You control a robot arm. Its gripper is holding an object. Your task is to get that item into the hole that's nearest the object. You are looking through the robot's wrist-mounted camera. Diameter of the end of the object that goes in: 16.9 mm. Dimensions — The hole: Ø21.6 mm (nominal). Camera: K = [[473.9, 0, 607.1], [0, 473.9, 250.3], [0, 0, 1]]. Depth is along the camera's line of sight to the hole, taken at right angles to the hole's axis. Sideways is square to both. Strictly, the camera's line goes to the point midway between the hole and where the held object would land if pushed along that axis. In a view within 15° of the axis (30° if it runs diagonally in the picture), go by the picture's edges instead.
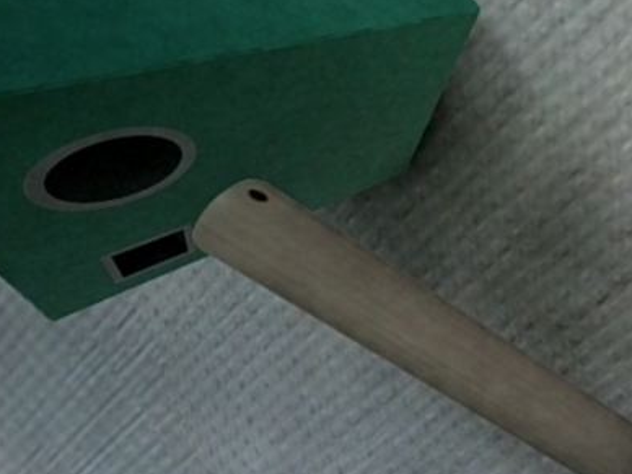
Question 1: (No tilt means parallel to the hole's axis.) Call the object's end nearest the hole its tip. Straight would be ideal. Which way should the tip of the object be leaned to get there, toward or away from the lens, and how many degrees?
Away from the lens, 2.0°

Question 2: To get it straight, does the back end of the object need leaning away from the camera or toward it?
Toward the camera

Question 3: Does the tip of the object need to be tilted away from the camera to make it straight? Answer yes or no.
yes

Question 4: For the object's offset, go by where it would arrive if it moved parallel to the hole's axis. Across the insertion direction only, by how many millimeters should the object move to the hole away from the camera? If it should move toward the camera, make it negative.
+10.4 mm

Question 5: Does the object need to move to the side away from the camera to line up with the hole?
Yes

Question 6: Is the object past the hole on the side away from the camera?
No

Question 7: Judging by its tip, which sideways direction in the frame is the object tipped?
Left

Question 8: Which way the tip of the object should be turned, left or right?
It should be turned to the right.

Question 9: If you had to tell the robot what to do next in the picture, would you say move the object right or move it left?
I'd say move it left.

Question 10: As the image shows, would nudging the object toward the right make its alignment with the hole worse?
Yes
